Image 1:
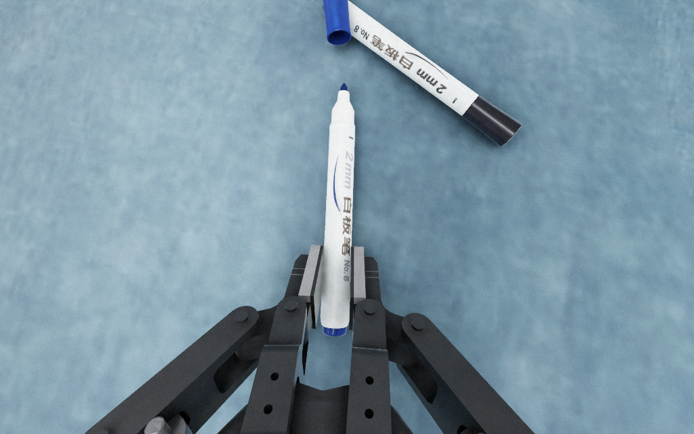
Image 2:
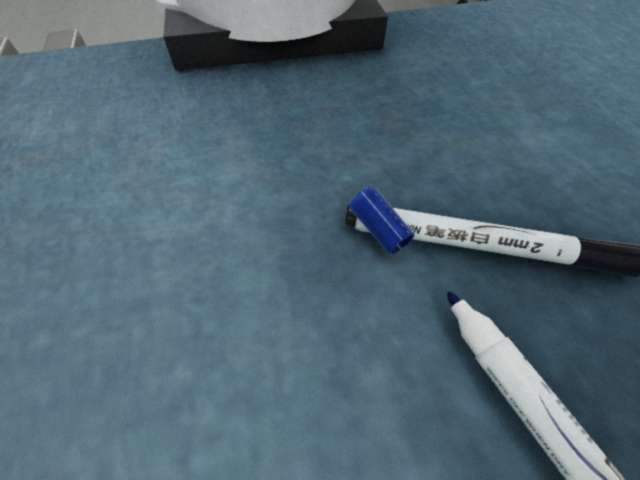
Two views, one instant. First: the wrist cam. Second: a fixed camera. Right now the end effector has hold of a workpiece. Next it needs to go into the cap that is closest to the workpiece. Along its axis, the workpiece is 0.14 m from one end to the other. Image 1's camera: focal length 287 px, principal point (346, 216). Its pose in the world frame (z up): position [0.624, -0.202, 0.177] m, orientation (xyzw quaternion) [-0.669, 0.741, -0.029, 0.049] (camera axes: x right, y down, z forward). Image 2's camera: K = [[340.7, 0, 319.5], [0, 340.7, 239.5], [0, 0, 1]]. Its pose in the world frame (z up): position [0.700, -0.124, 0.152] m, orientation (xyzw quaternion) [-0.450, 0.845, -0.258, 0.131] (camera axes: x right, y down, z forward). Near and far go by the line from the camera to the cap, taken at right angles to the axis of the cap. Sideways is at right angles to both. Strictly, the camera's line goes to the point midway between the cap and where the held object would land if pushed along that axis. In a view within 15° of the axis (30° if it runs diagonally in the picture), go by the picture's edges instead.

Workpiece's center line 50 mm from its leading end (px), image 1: (340, 166)
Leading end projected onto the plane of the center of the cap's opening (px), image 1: (339, 34)
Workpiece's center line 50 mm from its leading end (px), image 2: (539, 408)
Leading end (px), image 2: (448, 292)
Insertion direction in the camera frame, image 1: [-0.10, -0.99, 0.00]
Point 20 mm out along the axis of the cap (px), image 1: (342, 71)
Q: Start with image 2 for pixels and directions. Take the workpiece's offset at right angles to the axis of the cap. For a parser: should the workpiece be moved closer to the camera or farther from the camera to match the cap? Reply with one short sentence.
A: It should be moved farther from the camera.
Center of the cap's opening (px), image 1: (339, 37)
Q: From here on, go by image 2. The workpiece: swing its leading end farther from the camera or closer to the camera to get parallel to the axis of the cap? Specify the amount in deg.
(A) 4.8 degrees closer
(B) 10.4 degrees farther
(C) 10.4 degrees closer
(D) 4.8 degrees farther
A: C
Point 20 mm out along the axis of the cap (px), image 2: (431, 278)
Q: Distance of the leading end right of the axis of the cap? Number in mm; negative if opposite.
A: 1.7
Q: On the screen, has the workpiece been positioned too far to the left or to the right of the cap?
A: It has been positioned too far to the right.
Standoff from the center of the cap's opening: 29.0 mm
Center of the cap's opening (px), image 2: (402, 244)
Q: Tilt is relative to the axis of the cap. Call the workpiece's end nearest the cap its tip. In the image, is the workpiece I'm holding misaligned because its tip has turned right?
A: Yes
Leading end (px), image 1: (344, 83)
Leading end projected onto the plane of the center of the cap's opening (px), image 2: (404, 241)
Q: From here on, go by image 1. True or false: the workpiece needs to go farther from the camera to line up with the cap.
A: True
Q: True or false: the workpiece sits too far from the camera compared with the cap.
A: False
